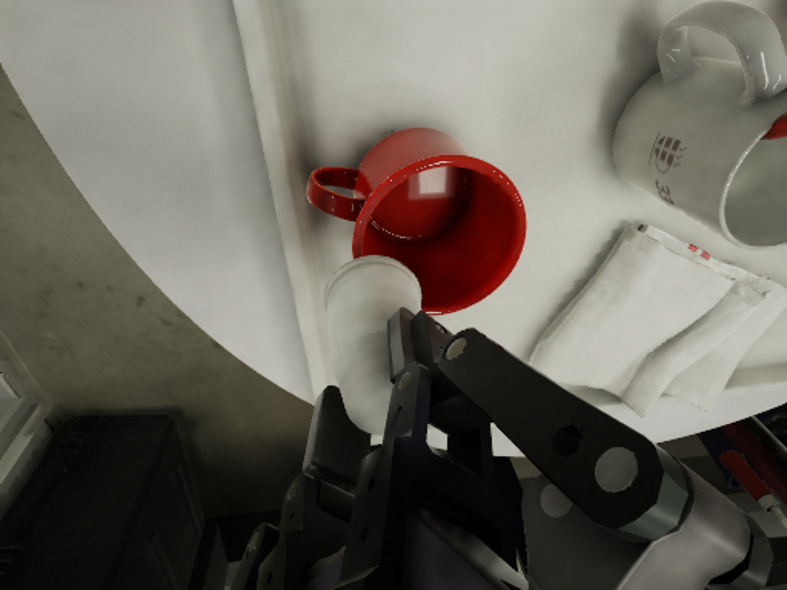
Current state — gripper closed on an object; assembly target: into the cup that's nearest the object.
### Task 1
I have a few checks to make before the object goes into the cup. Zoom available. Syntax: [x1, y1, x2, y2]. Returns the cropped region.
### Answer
[120, 50, 610, 540]
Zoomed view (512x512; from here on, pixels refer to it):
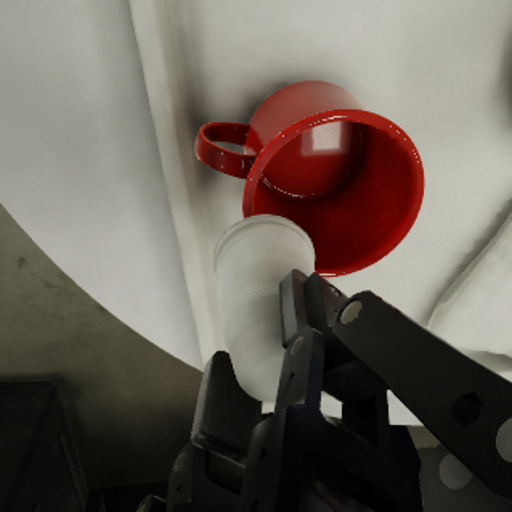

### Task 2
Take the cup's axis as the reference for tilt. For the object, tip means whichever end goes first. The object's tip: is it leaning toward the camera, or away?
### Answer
away
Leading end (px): x=264, y=259
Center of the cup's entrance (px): x=336, y=204
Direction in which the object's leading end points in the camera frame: [-0.12, -0.52, 0.84]
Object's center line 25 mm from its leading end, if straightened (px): x=269, y=295
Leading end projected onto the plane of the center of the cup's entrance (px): x=259, y=229
